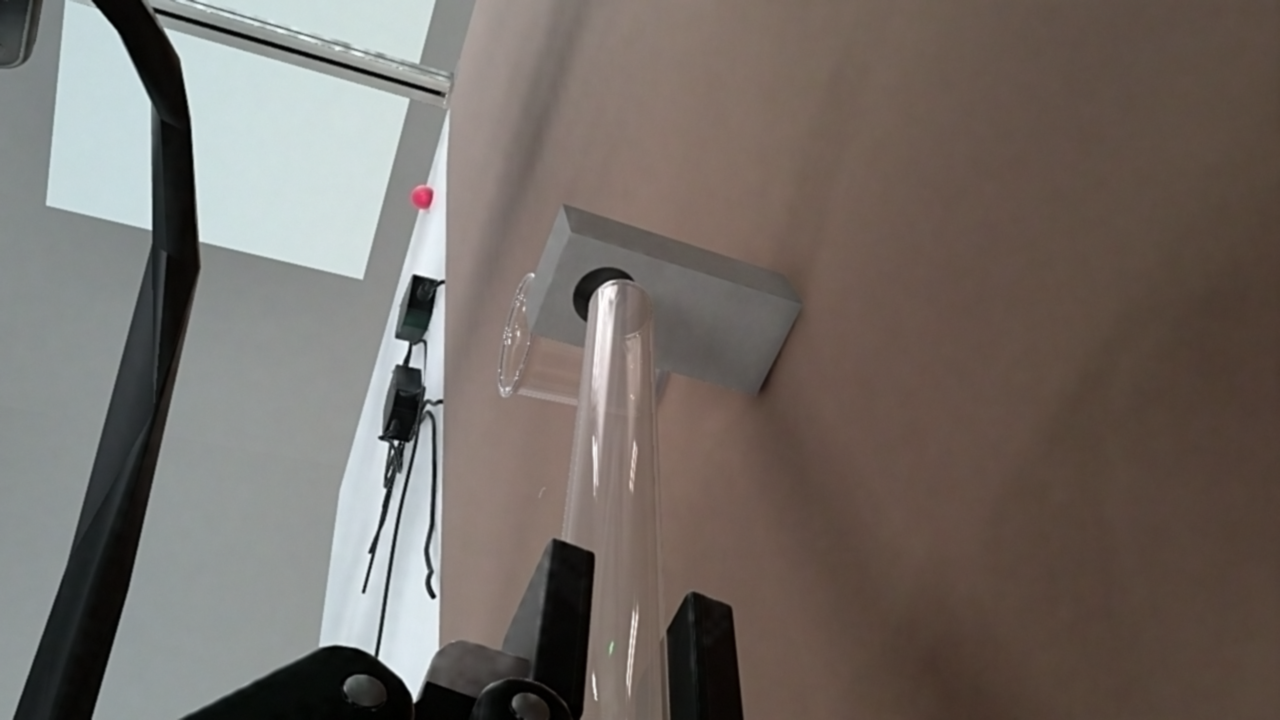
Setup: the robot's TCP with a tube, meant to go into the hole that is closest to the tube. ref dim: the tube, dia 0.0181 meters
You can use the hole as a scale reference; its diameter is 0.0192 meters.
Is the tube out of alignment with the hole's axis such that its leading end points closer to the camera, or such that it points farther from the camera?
farther
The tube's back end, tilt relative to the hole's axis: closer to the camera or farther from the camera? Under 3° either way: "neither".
closer
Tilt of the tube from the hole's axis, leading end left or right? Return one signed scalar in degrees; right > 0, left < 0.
7
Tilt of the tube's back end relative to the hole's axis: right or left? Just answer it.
left
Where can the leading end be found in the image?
(621, 309)
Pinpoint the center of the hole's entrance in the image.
(605, 297)
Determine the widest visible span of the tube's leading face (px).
64
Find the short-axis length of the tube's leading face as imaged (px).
60
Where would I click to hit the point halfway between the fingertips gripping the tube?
(613, 619)
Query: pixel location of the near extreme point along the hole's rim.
(596, 268)
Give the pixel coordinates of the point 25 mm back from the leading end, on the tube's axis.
(619, 342)
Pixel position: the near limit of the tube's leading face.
(611, 280)
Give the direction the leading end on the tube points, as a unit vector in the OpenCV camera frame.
[0.00, -0.39, 0.92]
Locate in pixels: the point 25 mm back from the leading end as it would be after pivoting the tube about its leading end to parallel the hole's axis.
(635, 352)
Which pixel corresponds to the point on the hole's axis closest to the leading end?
(610, 311)
